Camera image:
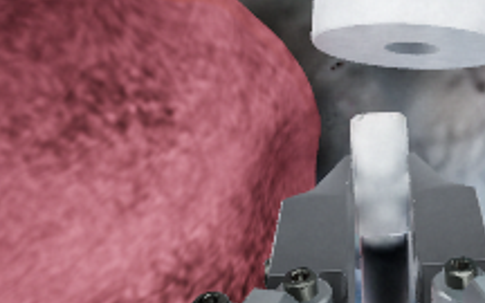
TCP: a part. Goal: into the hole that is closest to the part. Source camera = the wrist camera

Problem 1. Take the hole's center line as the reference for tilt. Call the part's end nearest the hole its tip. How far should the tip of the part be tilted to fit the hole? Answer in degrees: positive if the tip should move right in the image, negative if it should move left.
+6°
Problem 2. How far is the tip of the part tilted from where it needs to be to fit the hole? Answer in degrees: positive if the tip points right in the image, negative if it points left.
-6°
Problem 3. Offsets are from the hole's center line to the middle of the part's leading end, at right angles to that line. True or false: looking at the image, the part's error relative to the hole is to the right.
False
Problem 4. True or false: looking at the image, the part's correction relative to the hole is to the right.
True
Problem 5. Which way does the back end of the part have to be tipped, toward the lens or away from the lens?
Toward the lens
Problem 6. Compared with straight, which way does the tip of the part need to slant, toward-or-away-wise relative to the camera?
Away from the camera
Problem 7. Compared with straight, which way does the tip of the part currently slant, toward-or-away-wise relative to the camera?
Toward the camera
